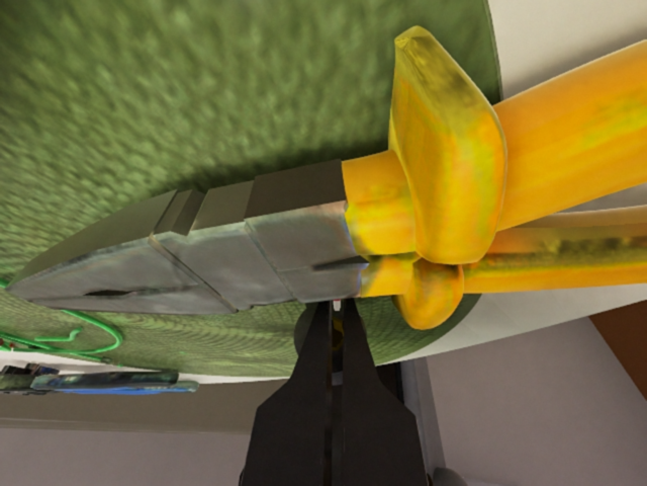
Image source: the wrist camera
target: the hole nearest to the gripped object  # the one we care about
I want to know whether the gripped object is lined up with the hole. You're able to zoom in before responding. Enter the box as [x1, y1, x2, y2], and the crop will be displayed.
[300, 240, 420, 360]
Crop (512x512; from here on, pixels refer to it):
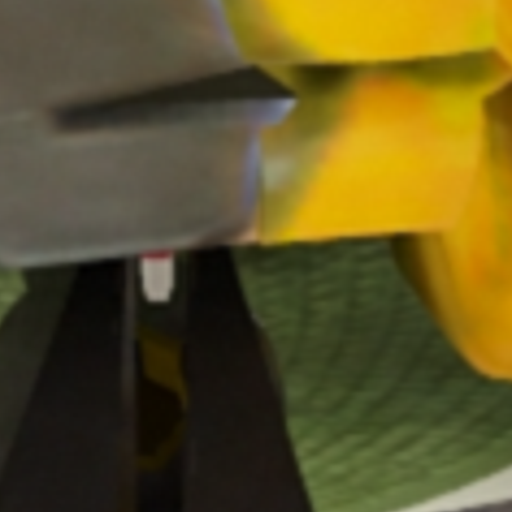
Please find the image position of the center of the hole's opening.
[126, 393]
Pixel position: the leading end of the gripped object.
[157, 291]
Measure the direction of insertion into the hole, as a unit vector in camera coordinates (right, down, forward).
[0.09, 0.63, 0.77]
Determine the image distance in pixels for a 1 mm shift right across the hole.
13.0
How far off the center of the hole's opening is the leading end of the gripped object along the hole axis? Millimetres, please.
2 mm
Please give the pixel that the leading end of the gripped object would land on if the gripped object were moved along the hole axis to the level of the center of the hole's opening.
[158, 304]
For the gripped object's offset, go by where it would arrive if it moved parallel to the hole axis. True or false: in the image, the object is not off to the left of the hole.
True
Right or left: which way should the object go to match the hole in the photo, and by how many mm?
Left, 4 mm
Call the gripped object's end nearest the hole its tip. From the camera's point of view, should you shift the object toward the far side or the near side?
The near side
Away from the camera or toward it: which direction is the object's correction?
Toward the camera.
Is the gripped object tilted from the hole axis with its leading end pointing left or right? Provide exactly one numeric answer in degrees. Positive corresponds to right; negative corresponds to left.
-2
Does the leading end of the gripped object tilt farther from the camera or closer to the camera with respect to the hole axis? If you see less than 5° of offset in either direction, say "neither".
neither
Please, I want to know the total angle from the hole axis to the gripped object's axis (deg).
3°
